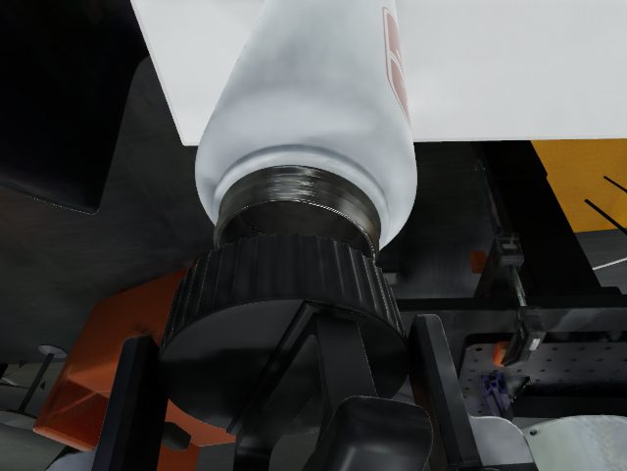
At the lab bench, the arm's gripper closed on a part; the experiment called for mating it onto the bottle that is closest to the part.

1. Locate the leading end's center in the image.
(285, 313)

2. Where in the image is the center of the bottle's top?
(295, 258)

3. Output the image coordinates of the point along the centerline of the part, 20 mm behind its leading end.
(286, 370)

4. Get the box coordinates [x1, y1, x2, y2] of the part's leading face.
[173, 230, 392, 371]

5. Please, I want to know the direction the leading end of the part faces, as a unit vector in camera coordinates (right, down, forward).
[-0.06, -0.65, 0.76]

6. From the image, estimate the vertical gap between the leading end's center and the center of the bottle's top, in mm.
22.9 mm

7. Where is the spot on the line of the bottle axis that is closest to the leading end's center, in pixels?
(287, 314)

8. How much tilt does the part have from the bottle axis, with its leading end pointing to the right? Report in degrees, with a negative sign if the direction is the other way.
-7

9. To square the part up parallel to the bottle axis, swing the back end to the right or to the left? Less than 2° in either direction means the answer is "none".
Left

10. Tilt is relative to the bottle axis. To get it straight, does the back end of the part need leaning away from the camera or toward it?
Away from the camera

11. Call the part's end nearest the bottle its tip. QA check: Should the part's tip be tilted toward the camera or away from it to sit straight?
The tip should be tilted 8° toward the camera.
